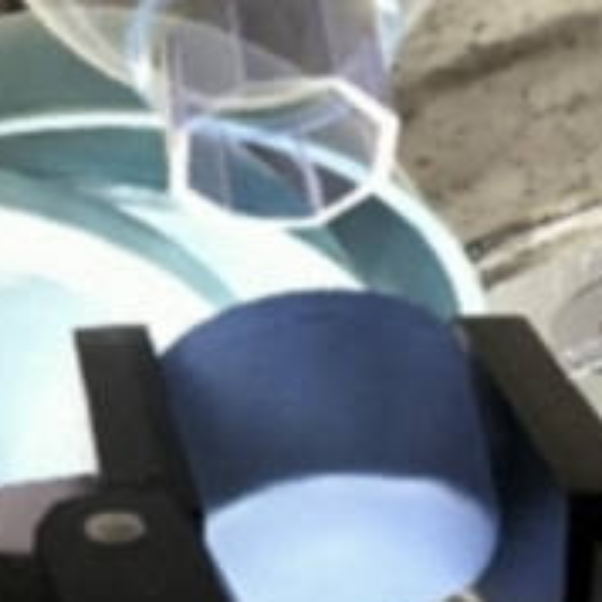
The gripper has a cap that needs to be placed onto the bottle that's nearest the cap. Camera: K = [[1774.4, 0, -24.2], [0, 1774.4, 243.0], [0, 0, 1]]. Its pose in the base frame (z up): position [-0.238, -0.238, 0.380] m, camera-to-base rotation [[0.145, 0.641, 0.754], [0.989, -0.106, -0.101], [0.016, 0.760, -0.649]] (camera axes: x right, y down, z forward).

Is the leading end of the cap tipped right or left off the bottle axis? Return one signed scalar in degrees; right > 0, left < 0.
0
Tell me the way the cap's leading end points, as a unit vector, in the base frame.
[-0.02, 0.00, -1.00]
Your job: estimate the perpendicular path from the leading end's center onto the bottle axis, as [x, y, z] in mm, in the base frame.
[1.4, 1.9, 0.0]
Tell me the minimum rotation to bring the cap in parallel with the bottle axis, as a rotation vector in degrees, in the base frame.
[0, -1, 0]
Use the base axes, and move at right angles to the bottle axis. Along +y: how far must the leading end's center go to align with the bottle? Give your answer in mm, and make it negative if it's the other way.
1.9
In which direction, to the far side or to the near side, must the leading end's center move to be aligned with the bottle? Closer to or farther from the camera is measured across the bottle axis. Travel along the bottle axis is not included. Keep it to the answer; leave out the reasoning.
far side
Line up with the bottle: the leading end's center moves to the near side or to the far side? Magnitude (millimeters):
far side, 1.6 mm
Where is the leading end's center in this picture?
(303, 384)
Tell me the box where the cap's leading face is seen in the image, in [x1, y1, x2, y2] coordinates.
[144, 286, 466, 470]
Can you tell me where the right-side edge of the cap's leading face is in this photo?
(466, 360)
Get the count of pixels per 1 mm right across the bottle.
9.6
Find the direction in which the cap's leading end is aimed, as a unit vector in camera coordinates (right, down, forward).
[-0.02, -0.77, 0.63]
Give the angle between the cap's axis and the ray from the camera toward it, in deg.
56°
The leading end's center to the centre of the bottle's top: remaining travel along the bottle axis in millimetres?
30.4 mm
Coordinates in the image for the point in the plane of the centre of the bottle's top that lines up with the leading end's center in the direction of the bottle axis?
(264, 149)
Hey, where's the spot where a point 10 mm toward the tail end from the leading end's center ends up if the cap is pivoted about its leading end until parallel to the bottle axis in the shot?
(318, 474)
